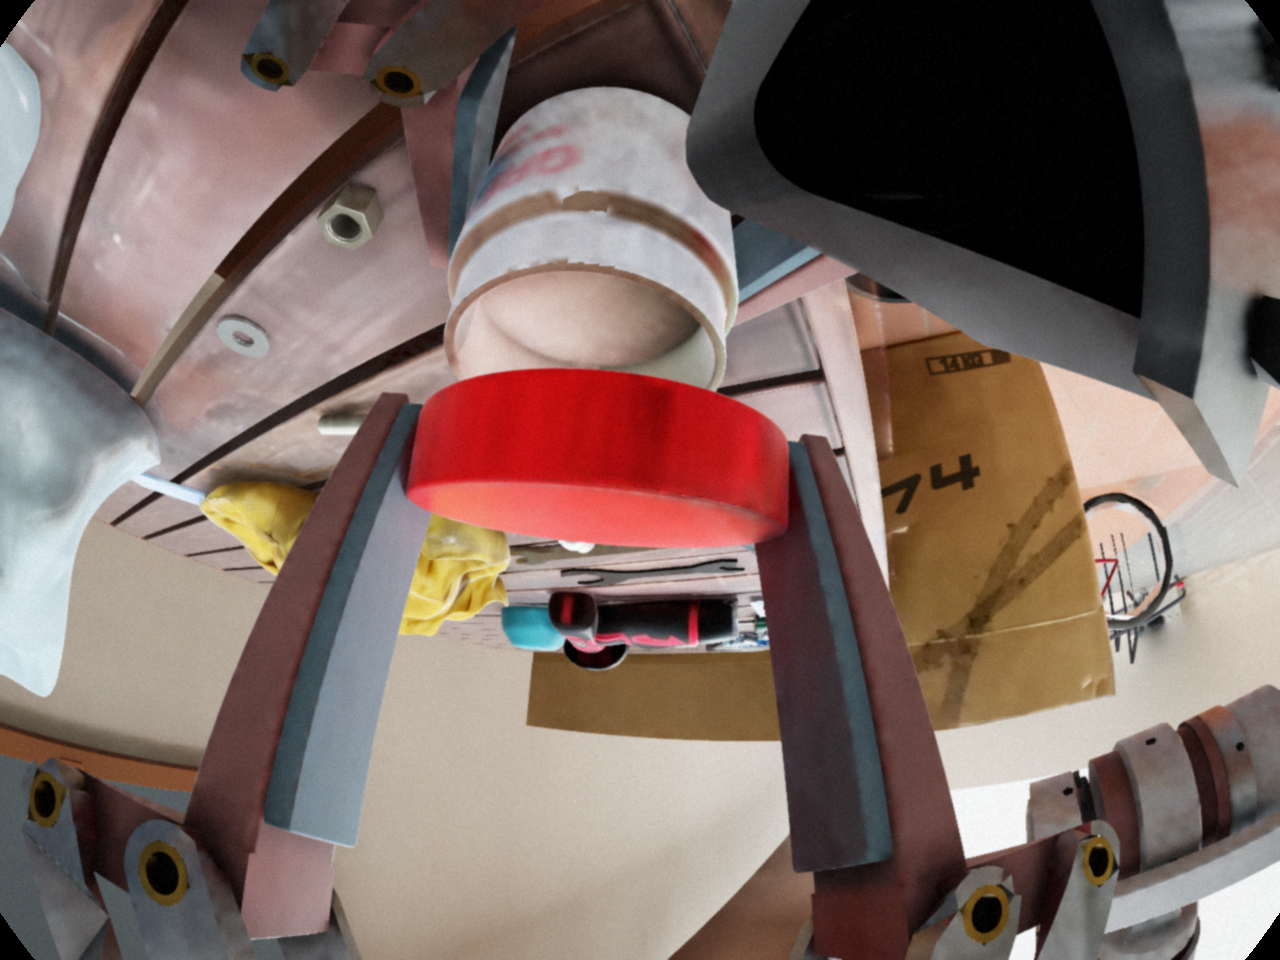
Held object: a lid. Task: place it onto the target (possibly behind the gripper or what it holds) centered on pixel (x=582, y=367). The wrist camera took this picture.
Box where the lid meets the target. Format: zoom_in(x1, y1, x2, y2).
zoom_in(400, 0, 1070, 670)
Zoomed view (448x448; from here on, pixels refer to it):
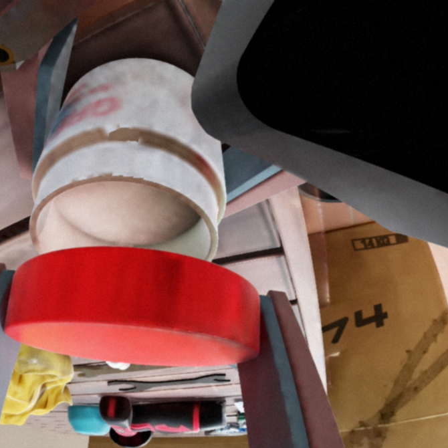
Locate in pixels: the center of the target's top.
(122, 246)
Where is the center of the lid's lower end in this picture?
(135, 297)
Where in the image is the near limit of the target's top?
(127, 176)
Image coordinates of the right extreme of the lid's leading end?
(251, 309)
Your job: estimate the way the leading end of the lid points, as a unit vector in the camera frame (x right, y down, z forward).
[0.07, -0.97, 0.23]
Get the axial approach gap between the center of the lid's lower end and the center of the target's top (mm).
17.9
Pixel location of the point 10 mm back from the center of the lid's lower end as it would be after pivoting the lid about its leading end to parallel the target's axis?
(132, 337)
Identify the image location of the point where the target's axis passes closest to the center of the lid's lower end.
(115, 305)
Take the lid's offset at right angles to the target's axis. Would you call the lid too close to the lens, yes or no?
Yes
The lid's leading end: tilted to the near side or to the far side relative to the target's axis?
near side
